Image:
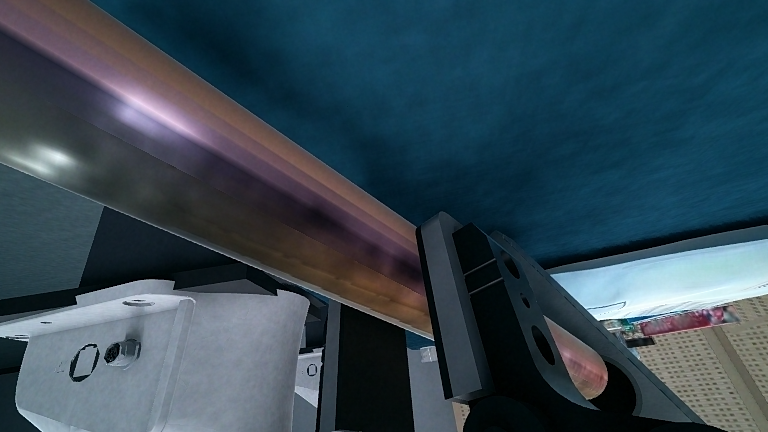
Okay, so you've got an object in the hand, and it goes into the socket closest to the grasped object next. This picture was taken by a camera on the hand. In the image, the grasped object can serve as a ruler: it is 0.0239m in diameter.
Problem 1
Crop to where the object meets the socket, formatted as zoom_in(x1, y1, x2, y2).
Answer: zoom_in(470, 242, 660, 432)
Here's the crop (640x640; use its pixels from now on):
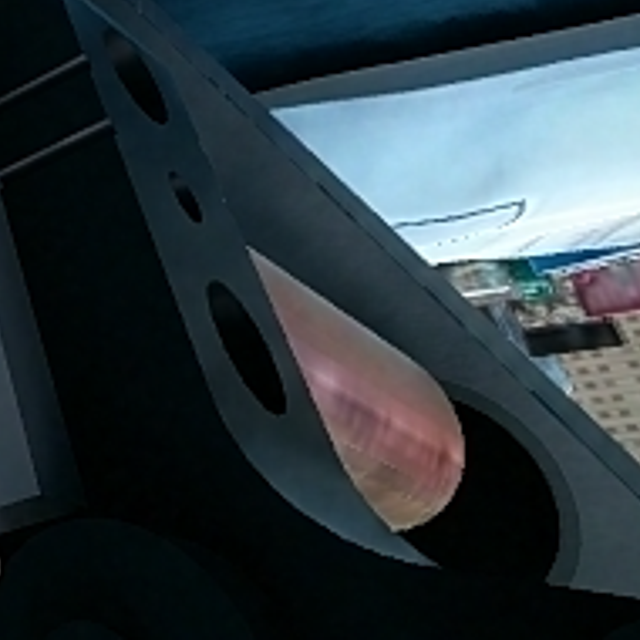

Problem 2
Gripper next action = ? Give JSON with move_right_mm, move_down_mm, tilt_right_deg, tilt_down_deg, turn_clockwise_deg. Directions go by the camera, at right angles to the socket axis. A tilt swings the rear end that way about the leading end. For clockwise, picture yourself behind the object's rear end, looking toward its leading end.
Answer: {"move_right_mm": 5.7, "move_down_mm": 7.7, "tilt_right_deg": 5, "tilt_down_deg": 14, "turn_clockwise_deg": 0}
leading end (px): (366, 434)
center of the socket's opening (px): (438, 496)
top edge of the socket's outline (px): (415, 391)
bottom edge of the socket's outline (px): (462, 608)
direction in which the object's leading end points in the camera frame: [0.70, 0.47, 0.54]
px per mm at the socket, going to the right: 8.6
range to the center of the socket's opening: 19.3 cm

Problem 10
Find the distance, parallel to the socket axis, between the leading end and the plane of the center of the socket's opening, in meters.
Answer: Can't tell exactly from nearly end-on: about 0.000 to 0.011 m. A side view would help.
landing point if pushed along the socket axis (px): (377, 431)
